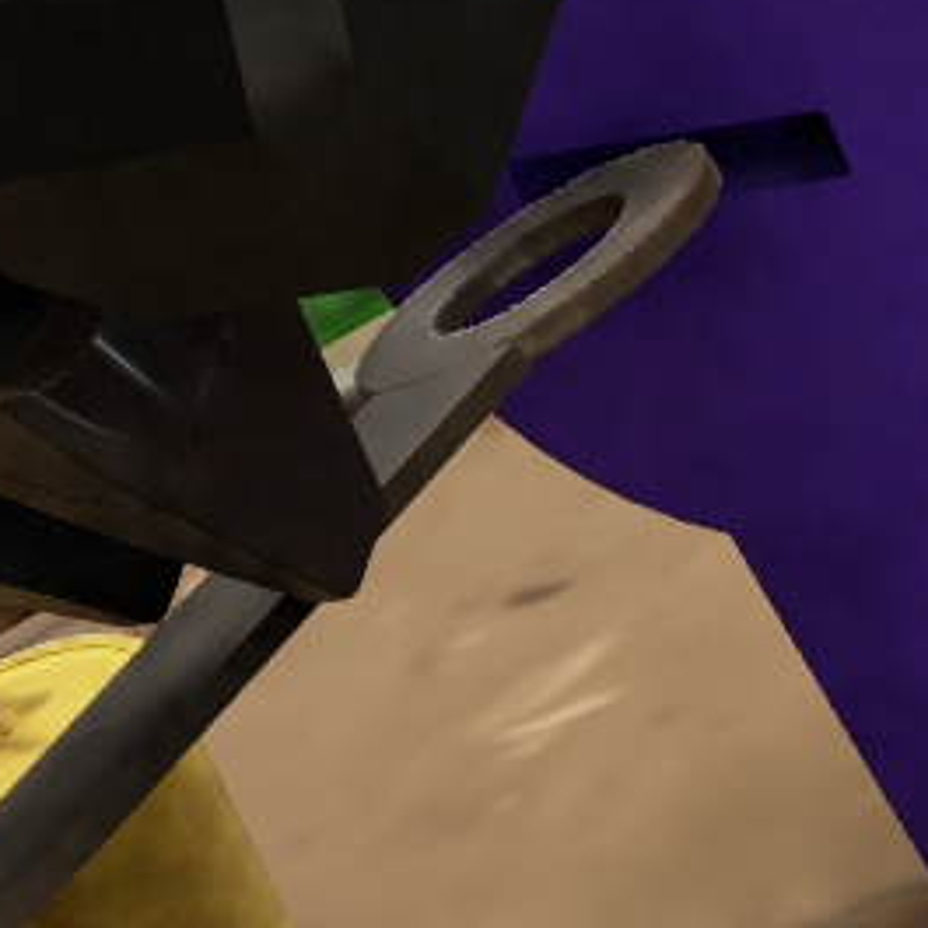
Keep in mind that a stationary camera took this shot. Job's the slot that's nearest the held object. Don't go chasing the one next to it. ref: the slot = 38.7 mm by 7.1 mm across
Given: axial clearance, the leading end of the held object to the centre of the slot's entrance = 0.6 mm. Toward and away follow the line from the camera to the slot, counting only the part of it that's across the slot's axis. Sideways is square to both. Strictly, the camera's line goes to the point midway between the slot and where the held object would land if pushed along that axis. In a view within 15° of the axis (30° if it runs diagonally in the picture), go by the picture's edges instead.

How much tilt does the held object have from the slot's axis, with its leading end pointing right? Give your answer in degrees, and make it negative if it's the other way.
-1
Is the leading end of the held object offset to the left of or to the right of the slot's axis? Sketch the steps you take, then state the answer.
Leading end at (638, 166), slot at (675, 168)
Gap along the axis ≈ 0.6 mm
Pushed straight in, it lands at (642, 163)
Its miss has a component of 27.9 px left
Scale that way ≈ 10.54 px/mm
Offset = 27.9 / 10.54 = 2.6 mm
Answer: left
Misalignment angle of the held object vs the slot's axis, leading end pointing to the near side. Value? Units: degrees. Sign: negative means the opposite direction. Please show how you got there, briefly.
If it were straight, the held object would be seen about 44° from end-on
It's seen about 46° from end-on
Its tail end leans 46 - 44 = 2° to the far side, so its leading end points to the near side
Answer: 2
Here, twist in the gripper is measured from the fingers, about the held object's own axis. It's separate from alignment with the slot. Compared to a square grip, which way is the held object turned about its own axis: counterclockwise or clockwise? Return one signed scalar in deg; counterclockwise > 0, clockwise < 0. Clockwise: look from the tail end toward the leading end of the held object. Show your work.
Across its leading end, its midline runs from (630, 153) to (647, 179)
Square in the fingers, that would run from (632, 152) to (645, 180)
So it's rolled about 10° counterclockwise
Answer: 10
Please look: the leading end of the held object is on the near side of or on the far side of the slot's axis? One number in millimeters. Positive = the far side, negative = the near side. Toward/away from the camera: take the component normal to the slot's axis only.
2.5
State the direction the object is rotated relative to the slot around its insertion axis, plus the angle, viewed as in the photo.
counterclockwise, 11°
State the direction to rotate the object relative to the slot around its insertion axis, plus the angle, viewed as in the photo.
clockwise, 11°
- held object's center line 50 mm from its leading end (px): (371, 459)
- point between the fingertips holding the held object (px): (248, 579)
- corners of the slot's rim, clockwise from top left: (503, 161), (824, 109), (853, 175), (532, 224)
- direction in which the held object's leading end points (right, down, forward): [0.47, -0.54, 0.70]
